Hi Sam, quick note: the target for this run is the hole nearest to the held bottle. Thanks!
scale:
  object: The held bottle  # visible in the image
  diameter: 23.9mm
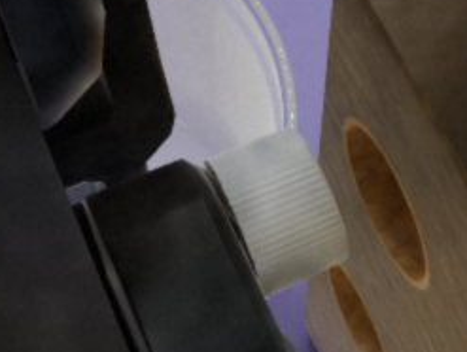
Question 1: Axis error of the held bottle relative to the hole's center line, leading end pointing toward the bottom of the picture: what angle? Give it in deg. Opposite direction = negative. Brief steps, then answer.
Leading end at (320, 191)
10 mm back along its center line: (256, 219)
If it were straight, that would be at (257, 219)
The difference has a component of 0.5 px toward the top of the picture
At about 7.0 px/mm, that's 0.5 / 7.0 = 0.1 mm
Its back end leans asin(0.1 / 10) = 1° that way, so its leading end points toward the bottom of the picture
Final answer: 1
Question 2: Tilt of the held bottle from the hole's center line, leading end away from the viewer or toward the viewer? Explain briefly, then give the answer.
Leading end at (320, 191)
10 mm back along its center line: (256, 219)
If it were straight, that would be at (257, 219)
The difference has a component of 0.4 px away from the viewer
At about 1.0 px/mm, that's 0.4 / 1.0 = 0.4 mm
Its back end leans asin(0.4 / 10) = 2° that way, so its leading end points toward the viewer
Final answer: Toward
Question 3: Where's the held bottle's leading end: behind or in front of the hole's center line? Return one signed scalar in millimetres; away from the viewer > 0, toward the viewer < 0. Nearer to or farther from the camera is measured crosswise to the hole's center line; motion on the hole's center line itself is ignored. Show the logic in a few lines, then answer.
Leading end at (320, 191), hole at (384, 203)
Gap along the axis ≈ 7.8 mm
Pushed straight in, it lands at (368, 170)
Its miss has a component of 1.8 px away from the viewer
Scale that way ≈ 1.59 px/mm
Offset = 1.8 / 1.59 = 1.1 mm
Final answer: 1.1
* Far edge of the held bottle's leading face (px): (310, 197)
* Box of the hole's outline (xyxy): [346, 124, 425, 281]
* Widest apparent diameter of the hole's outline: 172 px
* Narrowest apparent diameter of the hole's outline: 40 px
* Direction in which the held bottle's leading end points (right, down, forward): [0.90, -0.38, 0.19]
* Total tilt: 2°
